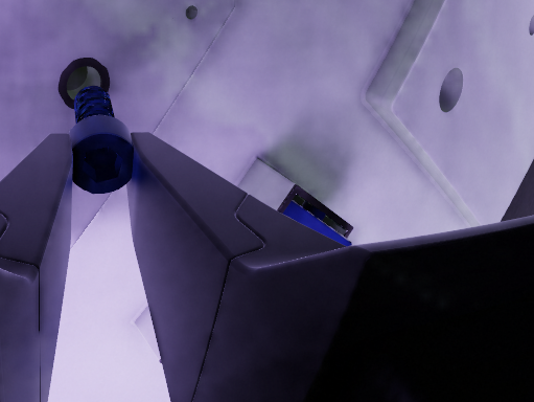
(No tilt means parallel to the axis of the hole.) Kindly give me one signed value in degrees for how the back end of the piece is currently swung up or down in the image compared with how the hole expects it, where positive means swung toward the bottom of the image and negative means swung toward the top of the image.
+5°

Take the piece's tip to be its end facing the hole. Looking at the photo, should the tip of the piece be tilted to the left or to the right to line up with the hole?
To the left.

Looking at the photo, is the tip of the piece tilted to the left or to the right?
To the right.

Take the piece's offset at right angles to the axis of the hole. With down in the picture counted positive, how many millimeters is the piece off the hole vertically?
3 mm

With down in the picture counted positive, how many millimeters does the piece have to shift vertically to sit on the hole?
-3 mm

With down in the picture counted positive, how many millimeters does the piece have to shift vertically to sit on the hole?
-3 mm
